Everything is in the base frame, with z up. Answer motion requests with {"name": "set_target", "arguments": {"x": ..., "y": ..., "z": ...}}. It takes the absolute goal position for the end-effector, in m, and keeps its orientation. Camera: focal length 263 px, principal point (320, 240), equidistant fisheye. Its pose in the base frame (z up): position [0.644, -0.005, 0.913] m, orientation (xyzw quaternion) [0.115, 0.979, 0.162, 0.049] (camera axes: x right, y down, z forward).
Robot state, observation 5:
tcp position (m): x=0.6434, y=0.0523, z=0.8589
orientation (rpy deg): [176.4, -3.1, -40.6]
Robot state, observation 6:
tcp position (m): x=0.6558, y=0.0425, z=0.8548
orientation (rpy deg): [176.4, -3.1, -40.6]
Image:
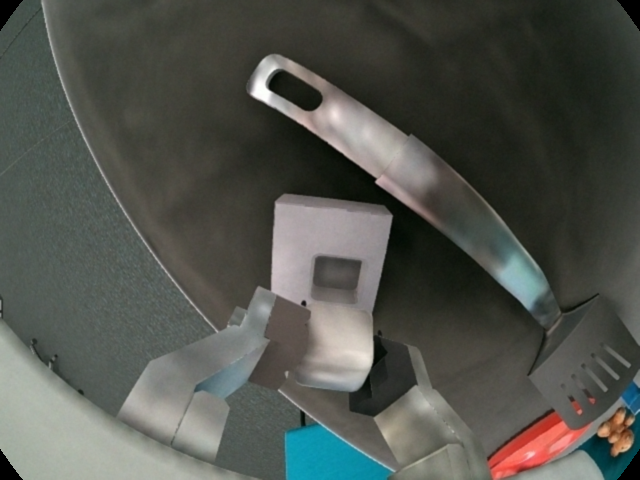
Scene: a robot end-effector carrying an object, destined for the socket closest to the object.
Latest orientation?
[176.4, -3.1, -40.6]
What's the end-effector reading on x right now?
0.6558 m
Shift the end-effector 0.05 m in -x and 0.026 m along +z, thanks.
{"name": "set_target", "arguments": {"x": 0.6058, "y": 0.0425, "z": 0.8808}}
